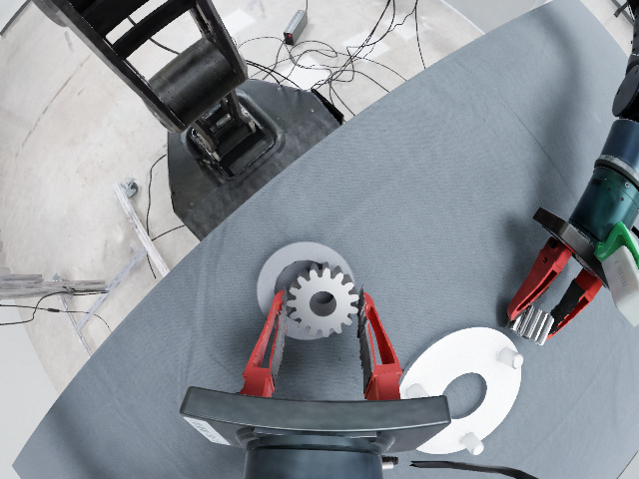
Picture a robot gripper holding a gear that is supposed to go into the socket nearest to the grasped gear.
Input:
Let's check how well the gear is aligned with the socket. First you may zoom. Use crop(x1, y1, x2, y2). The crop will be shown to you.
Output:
crop(230, 210, 390, 370)
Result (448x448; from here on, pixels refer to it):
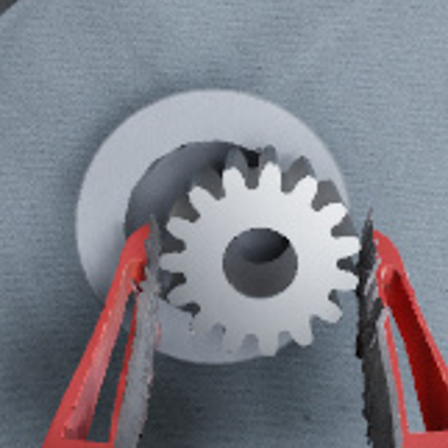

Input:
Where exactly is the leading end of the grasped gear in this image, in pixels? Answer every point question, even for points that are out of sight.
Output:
[259, 232]

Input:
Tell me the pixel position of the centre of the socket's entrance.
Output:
[212, 229]

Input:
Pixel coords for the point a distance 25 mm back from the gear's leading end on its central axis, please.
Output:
[260, 263]

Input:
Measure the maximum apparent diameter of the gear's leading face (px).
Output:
177 px

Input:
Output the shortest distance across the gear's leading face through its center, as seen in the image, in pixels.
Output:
169 px

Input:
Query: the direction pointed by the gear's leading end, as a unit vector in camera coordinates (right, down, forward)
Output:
[0.01, -0.06, 1.00]

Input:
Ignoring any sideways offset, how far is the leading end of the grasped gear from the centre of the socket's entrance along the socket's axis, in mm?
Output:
Hard to tell when looking along the axis: roughly 0 to 19 mm. A side view would help.

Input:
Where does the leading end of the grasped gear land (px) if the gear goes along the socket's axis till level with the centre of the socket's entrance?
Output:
[260, 230]

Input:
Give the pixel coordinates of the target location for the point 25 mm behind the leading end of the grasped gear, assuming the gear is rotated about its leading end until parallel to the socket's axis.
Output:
[258, 246]

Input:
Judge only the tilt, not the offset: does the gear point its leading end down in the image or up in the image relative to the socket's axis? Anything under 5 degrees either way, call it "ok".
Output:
Up

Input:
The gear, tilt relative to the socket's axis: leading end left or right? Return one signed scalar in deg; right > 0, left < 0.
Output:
-0.6

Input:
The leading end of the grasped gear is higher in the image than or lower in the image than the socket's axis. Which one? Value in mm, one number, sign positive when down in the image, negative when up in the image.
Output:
0.3

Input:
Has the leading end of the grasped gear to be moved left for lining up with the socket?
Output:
Yes

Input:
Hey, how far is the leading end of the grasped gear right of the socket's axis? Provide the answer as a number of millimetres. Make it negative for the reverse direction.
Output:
11.7
